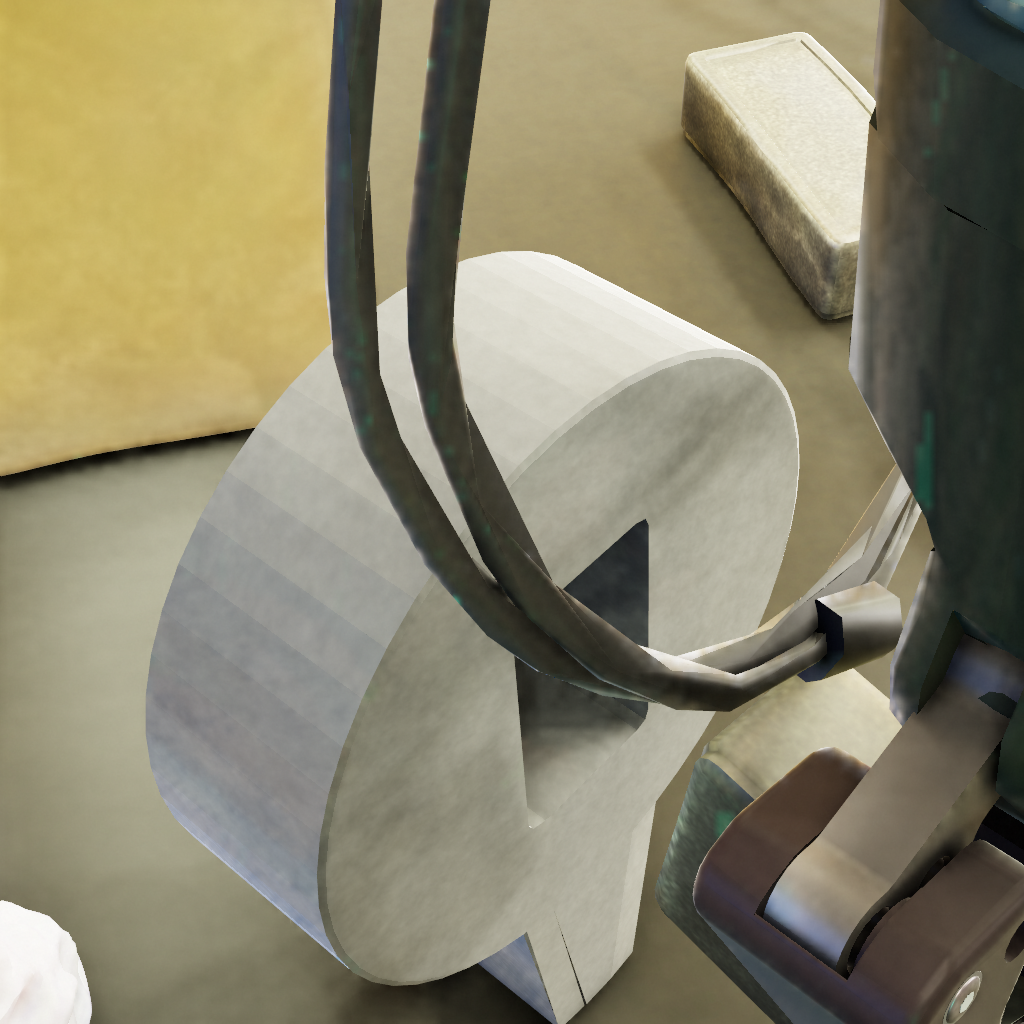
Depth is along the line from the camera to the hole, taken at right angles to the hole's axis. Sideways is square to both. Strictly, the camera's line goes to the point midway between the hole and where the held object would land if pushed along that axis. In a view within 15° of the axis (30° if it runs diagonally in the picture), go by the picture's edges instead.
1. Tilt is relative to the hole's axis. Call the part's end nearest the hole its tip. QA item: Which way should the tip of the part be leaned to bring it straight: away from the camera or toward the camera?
The tip should be leaned 5° away from the camera.

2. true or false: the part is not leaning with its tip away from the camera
true

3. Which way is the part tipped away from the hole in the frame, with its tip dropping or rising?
rising

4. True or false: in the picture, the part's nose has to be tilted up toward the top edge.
False

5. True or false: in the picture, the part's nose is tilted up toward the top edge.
True

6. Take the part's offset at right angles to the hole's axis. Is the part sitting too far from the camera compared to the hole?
Yes
